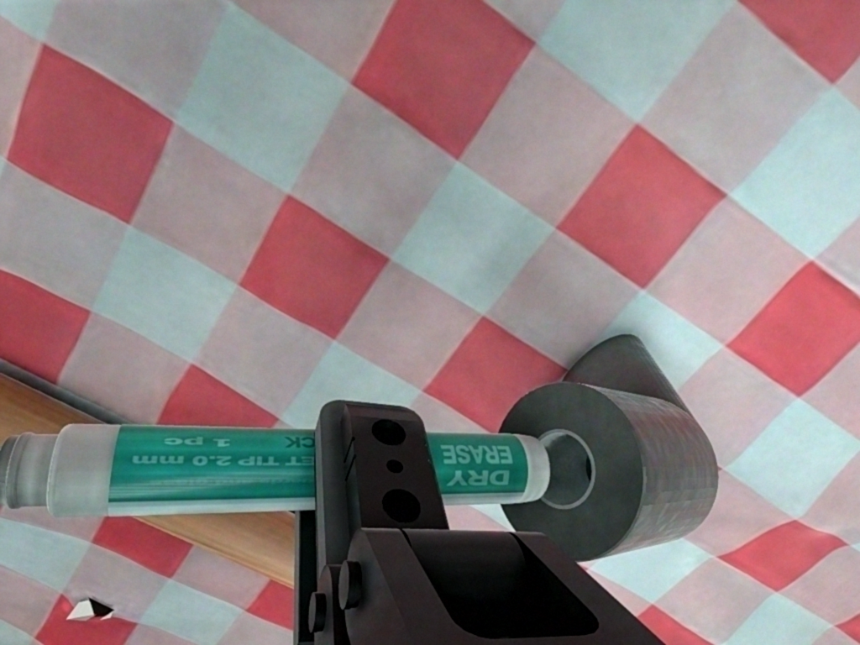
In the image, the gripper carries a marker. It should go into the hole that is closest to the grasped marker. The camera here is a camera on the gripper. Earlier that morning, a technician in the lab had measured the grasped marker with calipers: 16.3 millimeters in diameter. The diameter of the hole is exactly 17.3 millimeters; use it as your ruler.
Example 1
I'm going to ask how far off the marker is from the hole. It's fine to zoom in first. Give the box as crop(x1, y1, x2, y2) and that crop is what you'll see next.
crop(410, 350, 660, 600)
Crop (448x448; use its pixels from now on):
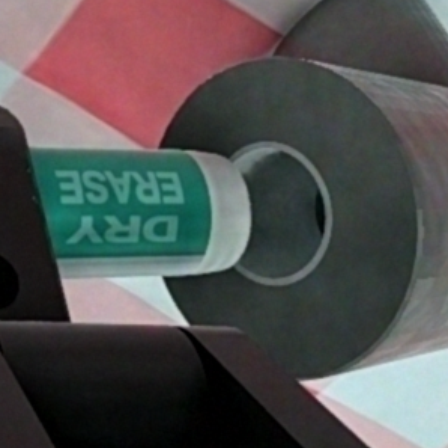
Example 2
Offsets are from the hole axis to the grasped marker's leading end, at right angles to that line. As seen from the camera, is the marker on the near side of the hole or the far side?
far
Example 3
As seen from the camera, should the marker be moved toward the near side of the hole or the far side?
near
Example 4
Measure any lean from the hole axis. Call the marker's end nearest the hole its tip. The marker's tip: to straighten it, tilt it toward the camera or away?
Away, by 22°.
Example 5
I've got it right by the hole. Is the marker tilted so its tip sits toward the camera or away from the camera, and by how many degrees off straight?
Tip toward the camera, 22°
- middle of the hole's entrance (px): (268, 212)
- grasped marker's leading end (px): (222, 211)
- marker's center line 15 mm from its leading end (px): (126, 211)
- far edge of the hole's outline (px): (216, 212)
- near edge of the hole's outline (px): (325, 211)
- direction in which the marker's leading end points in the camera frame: [0.92, 0.10, 0.39]
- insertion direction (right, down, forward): [0.70, 0.18, 0.69]
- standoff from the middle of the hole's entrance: 4.4 mm
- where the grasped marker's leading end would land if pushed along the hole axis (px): (240, 211)
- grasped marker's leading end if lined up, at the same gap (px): (250, 212)
